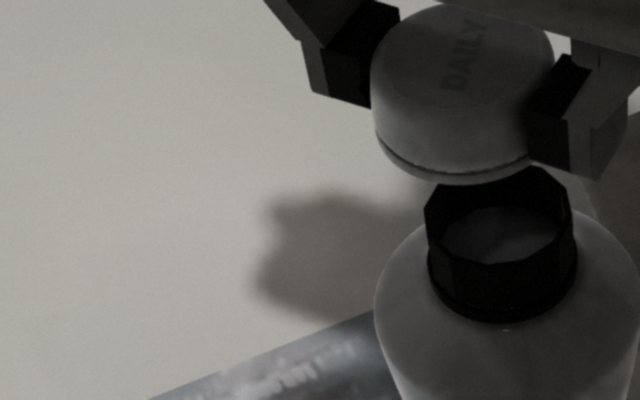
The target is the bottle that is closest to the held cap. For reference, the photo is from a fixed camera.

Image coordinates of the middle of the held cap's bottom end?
(467, 119)
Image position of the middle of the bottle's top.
(496, 212)
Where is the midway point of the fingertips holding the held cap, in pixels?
(466, 120)
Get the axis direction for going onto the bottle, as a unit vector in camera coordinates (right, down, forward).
[0.15, 0.68, 0.72]
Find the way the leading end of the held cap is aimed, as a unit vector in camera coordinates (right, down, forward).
[0.15, 0.68, 0.71]
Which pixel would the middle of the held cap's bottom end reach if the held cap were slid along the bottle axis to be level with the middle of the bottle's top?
(479, 218)
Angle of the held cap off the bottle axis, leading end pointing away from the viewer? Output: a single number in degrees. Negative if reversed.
0
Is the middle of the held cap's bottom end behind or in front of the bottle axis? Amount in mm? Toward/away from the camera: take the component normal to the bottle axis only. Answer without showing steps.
1 mm in front
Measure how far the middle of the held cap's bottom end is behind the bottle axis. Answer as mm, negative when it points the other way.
-1
